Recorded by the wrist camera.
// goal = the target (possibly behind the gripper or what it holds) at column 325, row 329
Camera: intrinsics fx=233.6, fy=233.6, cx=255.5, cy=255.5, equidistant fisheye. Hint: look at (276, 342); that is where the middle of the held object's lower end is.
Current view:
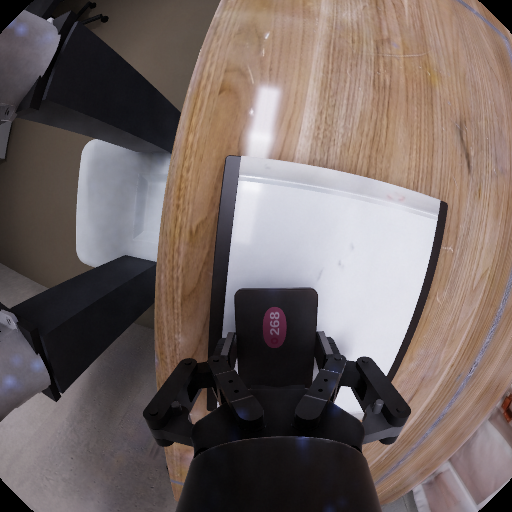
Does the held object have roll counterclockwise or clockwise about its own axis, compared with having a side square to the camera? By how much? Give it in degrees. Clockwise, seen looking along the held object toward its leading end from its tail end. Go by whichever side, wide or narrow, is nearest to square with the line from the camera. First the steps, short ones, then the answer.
Across its leading end, its midline runs from (237, 342) to (314, 341)
Square to the camera, that would run from (237, 344) to (314, 340)
So it's rolled about 3° clockwise
Answer: 3° clockwise
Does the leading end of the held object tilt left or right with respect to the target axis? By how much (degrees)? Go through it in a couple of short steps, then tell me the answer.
Leading end at (276, 342)
10 mm back along its center line: (276, 348)
If it were straight, that would be at (276, 349)
The difference has a component of 0.3 px right
At about 1.24 px/mm, that's 0.3 / 1.24 = 0.2 mm
Its tail end leans asin(0.2 / 10) = 1° that way, so its leading end points left
Answer: 1° left
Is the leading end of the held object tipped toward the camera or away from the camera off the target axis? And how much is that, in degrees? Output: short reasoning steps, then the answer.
Leading end at (276, 342)
10 mm back along its center line: (276, 348)
If it were straight, that would be at (276, 349)
The difference has a component of 1.2 px toward the camera
At about 1.0 px/mm, that's 1.2 / 1.0 = 1.2 mm
Its tail end leans asin(1.2 / 10) = 7° that way, so its leading end points away from the camera
Answer: 7° away
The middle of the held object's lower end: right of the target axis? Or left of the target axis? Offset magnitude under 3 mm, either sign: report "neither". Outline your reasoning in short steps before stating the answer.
Leading end at (276, 342), target at (325, 329)
Gap along the axis ≈ 20.1 mm
Pushed straight on, it lands at (275, 330)
Its miss has a component of 49.0 px left
Scale that way ≈ 1.08 px/mm
Offset = 49.0 / 1.08 = 45.4 mm
Answer: left
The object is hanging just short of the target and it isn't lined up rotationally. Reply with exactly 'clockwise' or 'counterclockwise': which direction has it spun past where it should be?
counterclockwise
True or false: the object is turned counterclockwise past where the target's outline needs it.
True
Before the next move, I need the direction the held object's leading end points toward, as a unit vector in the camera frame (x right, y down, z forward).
[0.06, -0.10, 0.99]
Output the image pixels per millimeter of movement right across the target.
1.1
